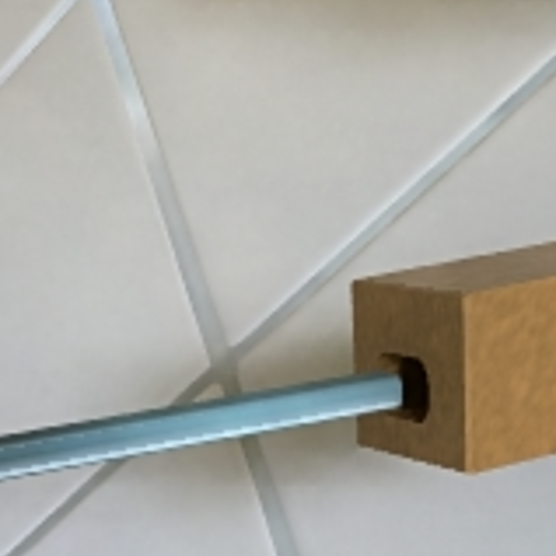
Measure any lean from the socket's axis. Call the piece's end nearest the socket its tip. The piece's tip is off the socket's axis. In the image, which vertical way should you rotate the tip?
Up
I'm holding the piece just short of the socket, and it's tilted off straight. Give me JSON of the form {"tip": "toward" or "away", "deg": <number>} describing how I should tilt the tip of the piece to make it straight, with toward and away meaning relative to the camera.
{"tip": "away", "deg": 3.0}
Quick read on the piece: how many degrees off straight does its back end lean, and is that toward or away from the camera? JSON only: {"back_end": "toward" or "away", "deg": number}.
{"back_end": "away", "deg": 3.0}
